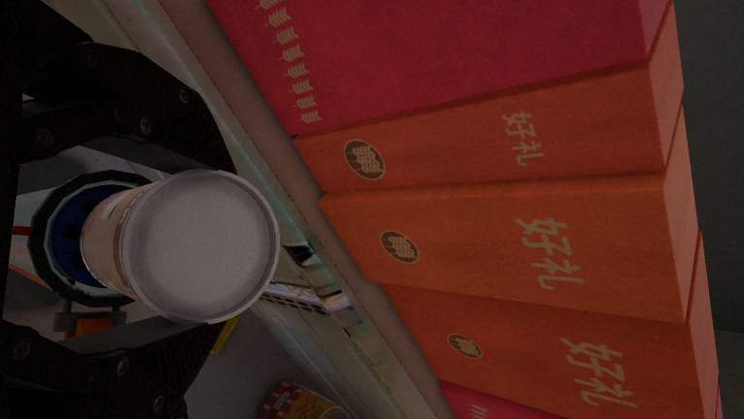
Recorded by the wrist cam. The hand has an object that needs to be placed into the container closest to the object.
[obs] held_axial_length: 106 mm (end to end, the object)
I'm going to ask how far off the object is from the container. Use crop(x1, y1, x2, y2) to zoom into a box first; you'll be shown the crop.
crop(0, 50, 340, 390)
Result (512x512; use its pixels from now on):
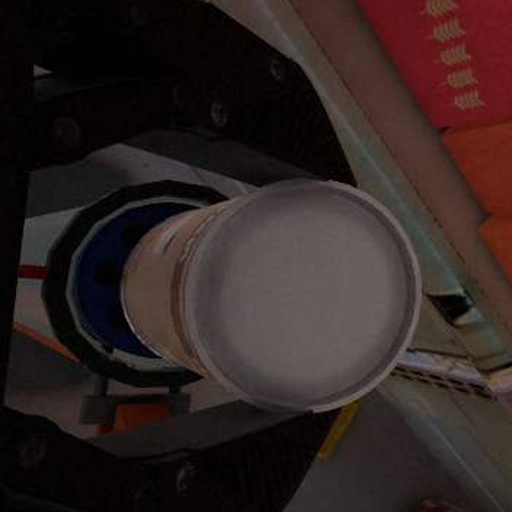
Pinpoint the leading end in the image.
[214, 287]
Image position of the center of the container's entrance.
[174, 283]
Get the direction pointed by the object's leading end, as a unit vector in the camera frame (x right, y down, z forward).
[-0.66, 0.04, 0.75]
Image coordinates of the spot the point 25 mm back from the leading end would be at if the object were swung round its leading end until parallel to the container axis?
[240, 289]
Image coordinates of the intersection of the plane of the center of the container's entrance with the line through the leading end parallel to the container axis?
[208, 286]
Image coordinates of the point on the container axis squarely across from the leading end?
[180, 284]
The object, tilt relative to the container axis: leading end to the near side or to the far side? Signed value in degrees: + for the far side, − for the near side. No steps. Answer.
6
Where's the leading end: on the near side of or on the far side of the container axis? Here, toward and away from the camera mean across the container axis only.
far side
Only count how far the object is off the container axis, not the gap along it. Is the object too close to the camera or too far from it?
Too far
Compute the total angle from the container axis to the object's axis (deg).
6
